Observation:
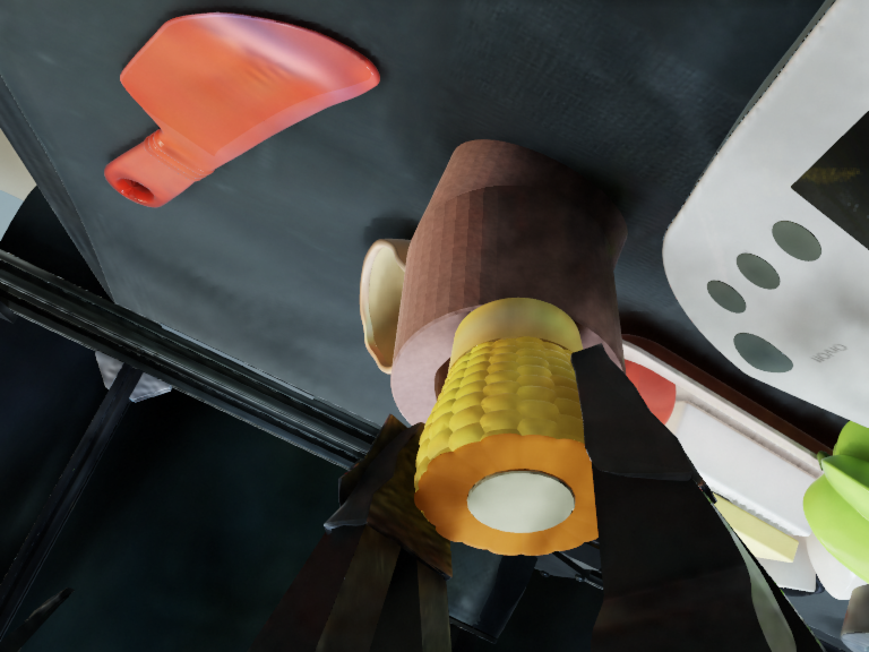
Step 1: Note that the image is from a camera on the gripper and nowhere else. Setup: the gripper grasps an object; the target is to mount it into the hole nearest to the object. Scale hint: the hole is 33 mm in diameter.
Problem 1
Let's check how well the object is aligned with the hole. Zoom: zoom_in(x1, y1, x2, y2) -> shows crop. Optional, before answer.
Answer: zoom_in(310, 90, 750, 530)
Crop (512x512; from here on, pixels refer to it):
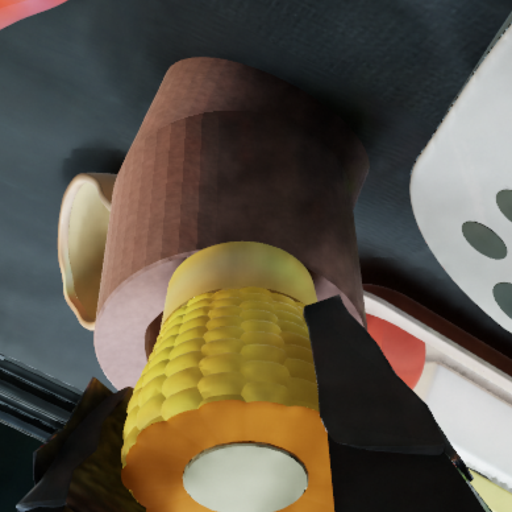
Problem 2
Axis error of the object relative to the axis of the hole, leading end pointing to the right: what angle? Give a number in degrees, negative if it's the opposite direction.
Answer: -1
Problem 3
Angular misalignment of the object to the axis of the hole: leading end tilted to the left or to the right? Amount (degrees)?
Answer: Left, 1°
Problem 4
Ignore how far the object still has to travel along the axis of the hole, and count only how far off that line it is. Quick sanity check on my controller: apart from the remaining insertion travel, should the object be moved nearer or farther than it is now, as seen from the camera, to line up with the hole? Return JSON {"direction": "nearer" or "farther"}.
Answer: {"direction": "farther"}
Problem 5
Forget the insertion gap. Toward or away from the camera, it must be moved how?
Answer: Away from the camera
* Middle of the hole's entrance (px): (229, 350)
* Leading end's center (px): (240, 292)
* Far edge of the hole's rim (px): (229, 405)
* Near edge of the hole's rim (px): (229, 288)
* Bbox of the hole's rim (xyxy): [144, 289, 317, 403]
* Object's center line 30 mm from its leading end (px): (244, 429)
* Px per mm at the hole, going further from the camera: 3.5
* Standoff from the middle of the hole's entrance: 1.2 mm
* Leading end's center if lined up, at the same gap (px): (229, 355)
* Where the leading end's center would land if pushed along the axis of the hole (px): (240, 287)
